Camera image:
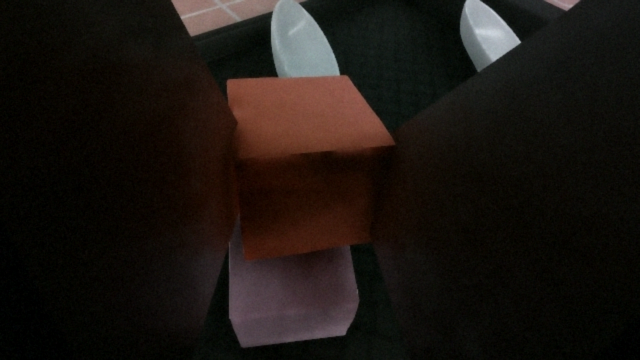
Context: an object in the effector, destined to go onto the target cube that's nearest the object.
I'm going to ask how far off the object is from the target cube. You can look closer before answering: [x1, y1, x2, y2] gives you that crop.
[100, 60, 400, 360]
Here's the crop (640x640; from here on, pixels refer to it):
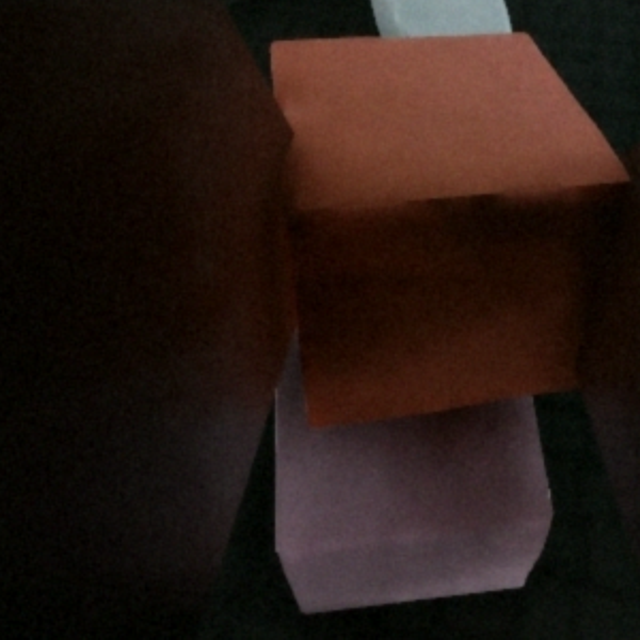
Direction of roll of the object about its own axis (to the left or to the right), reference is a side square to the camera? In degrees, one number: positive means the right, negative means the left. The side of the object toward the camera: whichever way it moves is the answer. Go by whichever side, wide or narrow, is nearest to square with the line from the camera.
13
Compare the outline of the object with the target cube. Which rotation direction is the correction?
Clockwise
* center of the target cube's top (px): (405, 407)
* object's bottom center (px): (422, 306)
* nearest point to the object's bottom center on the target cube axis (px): (405, 390)
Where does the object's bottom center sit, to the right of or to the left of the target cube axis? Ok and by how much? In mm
2.2 mm right
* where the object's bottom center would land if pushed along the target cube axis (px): (422, 326)
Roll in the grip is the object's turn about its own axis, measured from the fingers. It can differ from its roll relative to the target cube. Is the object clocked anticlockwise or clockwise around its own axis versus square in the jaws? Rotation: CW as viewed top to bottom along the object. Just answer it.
anticlockwise
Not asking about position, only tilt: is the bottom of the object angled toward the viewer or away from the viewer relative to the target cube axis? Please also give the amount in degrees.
14° toward
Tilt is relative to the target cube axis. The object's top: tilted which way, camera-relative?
Away from the camera.
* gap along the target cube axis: 5.0 mm
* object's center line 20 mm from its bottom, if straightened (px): (425, 212)
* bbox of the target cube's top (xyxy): [268, 291, 559, 557]
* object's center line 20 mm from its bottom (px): (428, 185)
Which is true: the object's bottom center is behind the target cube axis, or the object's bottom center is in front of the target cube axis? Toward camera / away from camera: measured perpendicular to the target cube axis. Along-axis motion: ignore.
behind
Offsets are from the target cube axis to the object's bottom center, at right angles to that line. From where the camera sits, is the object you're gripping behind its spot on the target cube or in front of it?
Behind
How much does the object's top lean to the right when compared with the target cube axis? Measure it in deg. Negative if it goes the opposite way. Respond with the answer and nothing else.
1
